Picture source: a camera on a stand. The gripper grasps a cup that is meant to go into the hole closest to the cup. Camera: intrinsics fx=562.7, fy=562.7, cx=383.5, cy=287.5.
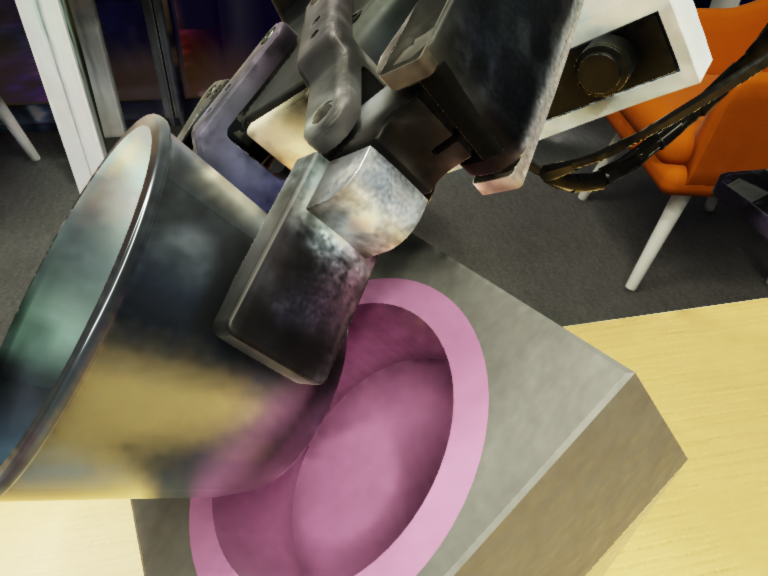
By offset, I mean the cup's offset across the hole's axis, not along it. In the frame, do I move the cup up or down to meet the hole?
down
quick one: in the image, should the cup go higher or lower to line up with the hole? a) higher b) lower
b
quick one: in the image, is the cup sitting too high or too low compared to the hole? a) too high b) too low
a
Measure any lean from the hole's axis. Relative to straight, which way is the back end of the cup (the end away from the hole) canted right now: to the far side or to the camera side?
Far side
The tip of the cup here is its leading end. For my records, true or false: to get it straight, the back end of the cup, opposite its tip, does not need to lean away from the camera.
True
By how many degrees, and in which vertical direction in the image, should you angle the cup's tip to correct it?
12° down
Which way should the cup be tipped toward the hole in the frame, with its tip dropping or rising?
dropping
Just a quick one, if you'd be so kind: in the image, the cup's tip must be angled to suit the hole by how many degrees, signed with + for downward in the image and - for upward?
+12°
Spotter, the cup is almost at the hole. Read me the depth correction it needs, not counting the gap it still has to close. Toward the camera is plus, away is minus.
+14 mm
